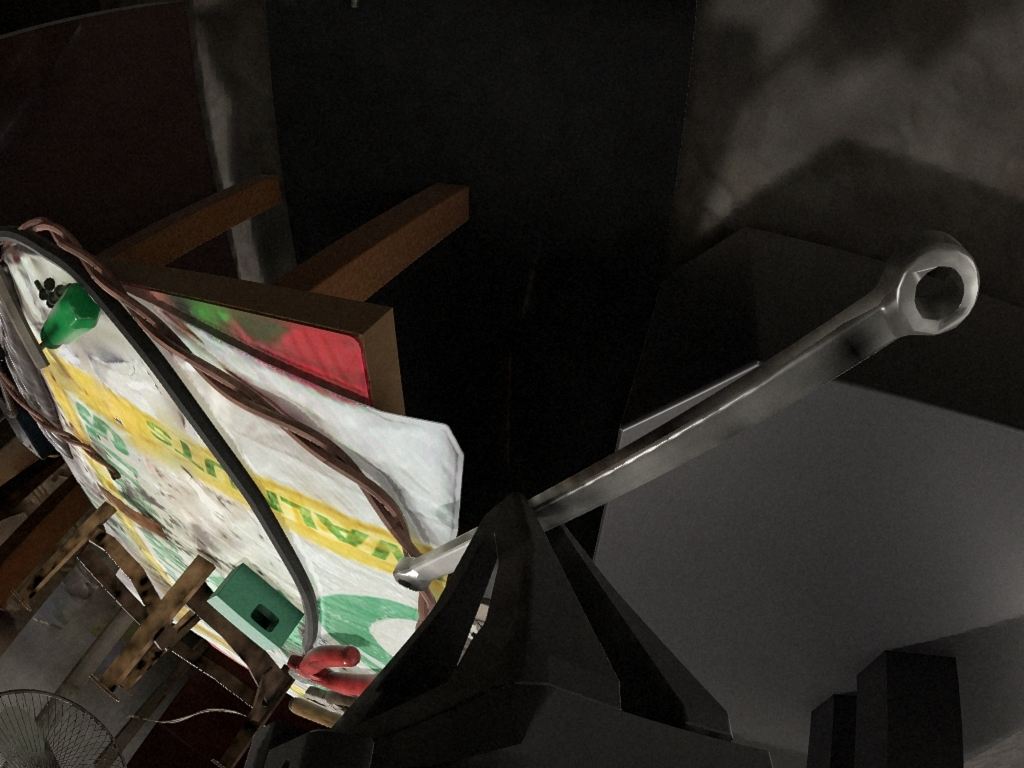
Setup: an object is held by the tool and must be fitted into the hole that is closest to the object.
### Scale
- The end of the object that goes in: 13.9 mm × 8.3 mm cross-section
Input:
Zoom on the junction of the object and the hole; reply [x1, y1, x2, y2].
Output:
[170, 440, 480, 750]
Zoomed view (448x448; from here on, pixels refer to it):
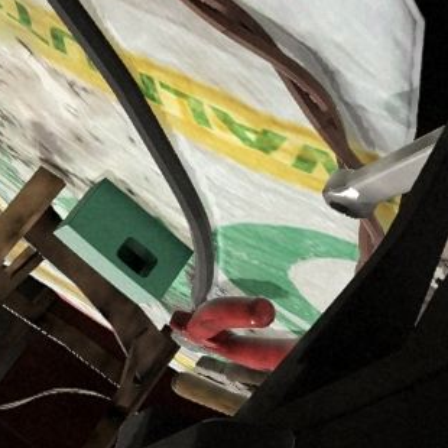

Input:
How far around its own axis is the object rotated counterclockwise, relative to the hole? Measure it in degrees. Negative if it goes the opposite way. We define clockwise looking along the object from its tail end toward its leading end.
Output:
6

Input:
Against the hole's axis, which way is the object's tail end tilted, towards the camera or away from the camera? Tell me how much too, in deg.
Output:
Towards, 1 degree

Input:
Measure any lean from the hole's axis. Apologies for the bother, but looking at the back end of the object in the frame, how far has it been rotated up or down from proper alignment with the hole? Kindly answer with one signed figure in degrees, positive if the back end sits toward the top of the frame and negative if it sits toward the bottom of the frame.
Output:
+3°

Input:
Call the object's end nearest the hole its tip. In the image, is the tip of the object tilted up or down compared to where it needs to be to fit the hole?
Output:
down

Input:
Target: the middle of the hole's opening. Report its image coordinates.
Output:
(137, 257)

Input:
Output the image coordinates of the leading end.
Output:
(338, 200)

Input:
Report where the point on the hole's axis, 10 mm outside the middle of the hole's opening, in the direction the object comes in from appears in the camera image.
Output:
(142, 256)

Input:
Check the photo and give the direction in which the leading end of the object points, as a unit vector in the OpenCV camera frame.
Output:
[-0.61, 0.49, 0.62]

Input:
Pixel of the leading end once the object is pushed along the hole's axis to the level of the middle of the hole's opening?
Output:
(136, 257)

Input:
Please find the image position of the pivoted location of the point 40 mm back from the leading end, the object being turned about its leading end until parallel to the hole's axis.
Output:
(427, 171)
